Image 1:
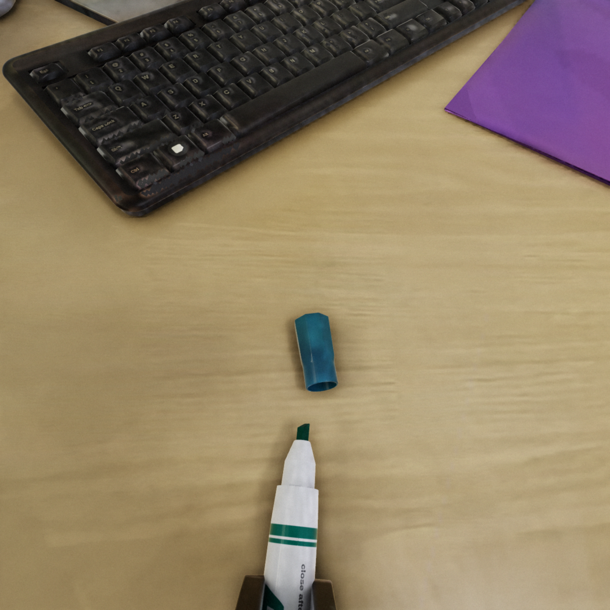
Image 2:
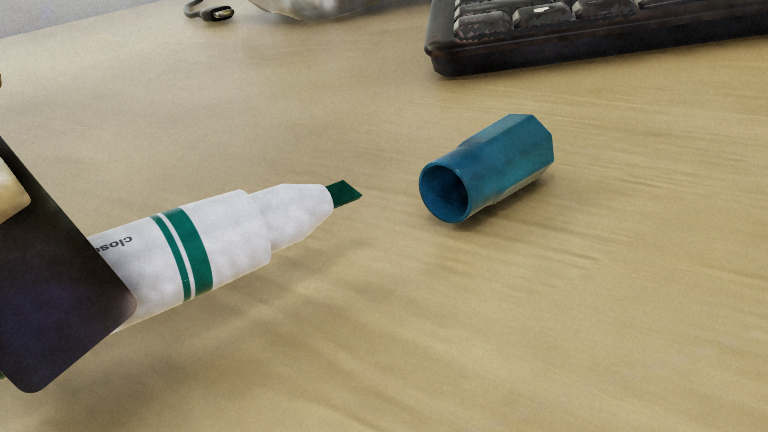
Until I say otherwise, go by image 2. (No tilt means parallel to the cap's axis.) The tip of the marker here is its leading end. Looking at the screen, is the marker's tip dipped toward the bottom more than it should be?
Yes
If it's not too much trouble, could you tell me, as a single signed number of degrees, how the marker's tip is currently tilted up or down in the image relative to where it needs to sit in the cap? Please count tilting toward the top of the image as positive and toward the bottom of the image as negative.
-6°
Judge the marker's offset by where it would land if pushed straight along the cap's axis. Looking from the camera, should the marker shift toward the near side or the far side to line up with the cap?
Near side
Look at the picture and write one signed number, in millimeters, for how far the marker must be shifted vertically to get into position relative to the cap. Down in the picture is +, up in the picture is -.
+9.3 mm
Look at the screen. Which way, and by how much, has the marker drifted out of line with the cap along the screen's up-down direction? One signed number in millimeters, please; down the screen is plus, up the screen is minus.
-9.3 mm
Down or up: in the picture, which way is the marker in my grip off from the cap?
up
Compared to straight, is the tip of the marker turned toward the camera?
Yes
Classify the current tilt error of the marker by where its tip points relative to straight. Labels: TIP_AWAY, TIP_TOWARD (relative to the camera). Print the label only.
TIP_TOWARD
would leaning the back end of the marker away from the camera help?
no
